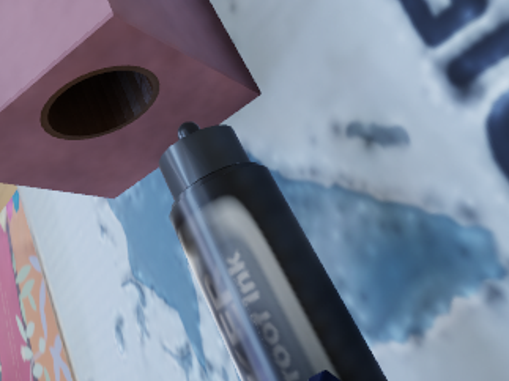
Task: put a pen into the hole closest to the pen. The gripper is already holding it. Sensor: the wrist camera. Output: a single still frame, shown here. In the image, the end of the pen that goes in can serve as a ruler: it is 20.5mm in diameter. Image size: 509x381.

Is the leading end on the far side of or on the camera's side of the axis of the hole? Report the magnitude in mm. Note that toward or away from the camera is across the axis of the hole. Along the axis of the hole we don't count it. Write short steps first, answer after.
Leading end at (184, 123), hole at (101, 105)
Gap along the axis ≈ 10.0 mm
Pushed straight in, it lands at (165, 83)
Its miss has a component of 5.0 px away from the camera
Scale that way ≈ 2.55 px/mm
Offset = 5.0 / 2.55 = 2.0 mm
Answer: 2.0 mm to the far side

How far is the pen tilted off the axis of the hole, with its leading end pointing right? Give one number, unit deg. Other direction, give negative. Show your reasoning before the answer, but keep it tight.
Leading end at (184, 123)
30 mm back along its center line: (255, 264)
If it were straight, that would be at (250, 265)
The difference has a component of 5.3 px right
At about 5.8 px/mm, that's 5.3 / 5.8 = 0.9 mm
Its rear end leans asin(0.9 / 30) = 2° that way, so its leading end points left
Answer: -2

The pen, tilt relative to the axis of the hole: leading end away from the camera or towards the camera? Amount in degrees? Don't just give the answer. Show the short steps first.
Leading end at (184, 123)
30 mm back along its center line: (255, 264)
If it were straight, that would be at (250, 265)
The difference has a component of 1.2 px away from the camera
At about 1.27 px/mm, that's 1.2 / 1.27 = 0.9 mm
Its rear end leans asin(0.9 / 30) = 2° that way, so its leading end points towards the camera
Answer: 2° towards

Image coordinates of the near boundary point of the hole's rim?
(87, 78)

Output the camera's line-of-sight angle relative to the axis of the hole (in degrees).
59

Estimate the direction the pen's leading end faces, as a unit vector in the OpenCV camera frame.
[-0.42, -0.79, 0.44]

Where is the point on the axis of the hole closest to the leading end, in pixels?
(118, 147)

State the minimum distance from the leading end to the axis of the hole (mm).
13.6
